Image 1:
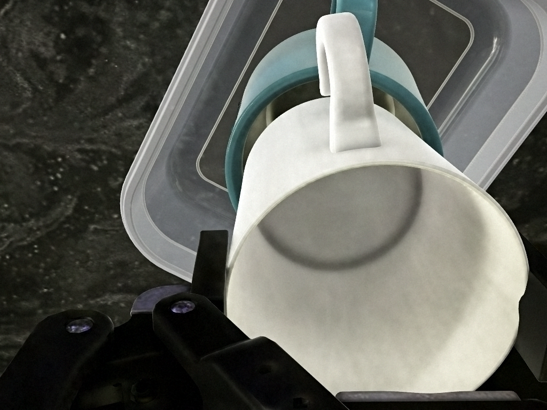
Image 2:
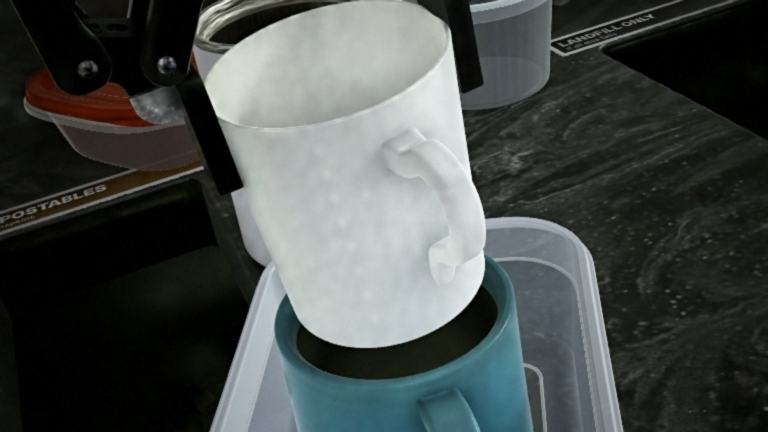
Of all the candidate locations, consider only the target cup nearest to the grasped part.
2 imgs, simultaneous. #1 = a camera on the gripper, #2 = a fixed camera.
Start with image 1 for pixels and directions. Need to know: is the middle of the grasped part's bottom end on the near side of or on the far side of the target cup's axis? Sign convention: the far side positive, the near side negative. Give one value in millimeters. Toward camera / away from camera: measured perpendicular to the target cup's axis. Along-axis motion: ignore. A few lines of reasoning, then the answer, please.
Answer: Image 1: leading end at [333, 186], target cup at [333, 175]
Image 2: leading end at [387, 277], target cup at [392, 303]
Let g be the gap along the axis, d the offset away from image 1's camera, and s the offset to the right in image 1
s ≈ 0.0 mm
In image 1 it looks 4.1 mm out along the axis: 0.37 g + 0.93 d = 4.1
In image 2 it looks 8.5 mm out along the axis: 0.8 g + 0.55 d - 0.23 s = 8.5
Solving: g = 10.5 mm, d = 0.2 mm
Answer: 0.2
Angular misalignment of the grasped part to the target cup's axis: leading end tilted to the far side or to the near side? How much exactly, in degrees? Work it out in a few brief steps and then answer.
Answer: If it were straight, the grasped part would be seen about 23° from end-on
It's seen about 21° from end-on
Its rear end leans 23 - 21 = 2° to the near side, so its leading end points to the far side
Answer: 2° to the far side
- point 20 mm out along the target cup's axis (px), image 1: [334, 196]
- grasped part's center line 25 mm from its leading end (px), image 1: [343, 213]
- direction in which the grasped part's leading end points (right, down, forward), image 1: [-0.03, -0.37, 0.93]
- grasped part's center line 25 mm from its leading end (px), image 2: [370, 219]
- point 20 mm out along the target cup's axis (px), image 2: [383, 254]
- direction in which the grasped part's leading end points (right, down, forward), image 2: [0.22, 0.78, 0.58]
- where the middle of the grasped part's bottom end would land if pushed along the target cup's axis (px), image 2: [392, 303]
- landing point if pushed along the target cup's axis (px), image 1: [333, 175]
